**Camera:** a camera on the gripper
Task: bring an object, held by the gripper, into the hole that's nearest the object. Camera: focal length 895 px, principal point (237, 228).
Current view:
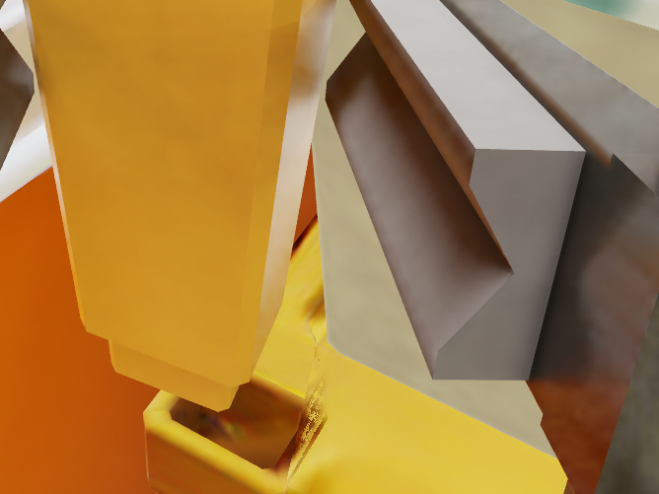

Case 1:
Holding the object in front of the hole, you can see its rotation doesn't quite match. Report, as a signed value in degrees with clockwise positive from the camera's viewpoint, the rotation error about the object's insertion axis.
-9 degrees
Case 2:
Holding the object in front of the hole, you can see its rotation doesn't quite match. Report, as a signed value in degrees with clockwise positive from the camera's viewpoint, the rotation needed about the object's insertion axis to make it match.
+9 degrees
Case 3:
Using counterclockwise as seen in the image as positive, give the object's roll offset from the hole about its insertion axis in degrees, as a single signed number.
9
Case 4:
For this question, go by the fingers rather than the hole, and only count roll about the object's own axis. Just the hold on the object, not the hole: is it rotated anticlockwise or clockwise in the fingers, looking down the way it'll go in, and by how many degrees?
Clockwise, 23°
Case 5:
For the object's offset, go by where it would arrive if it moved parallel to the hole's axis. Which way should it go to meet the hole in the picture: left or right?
Right
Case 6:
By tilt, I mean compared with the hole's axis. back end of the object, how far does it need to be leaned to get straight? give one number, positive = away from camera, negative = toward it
+8°
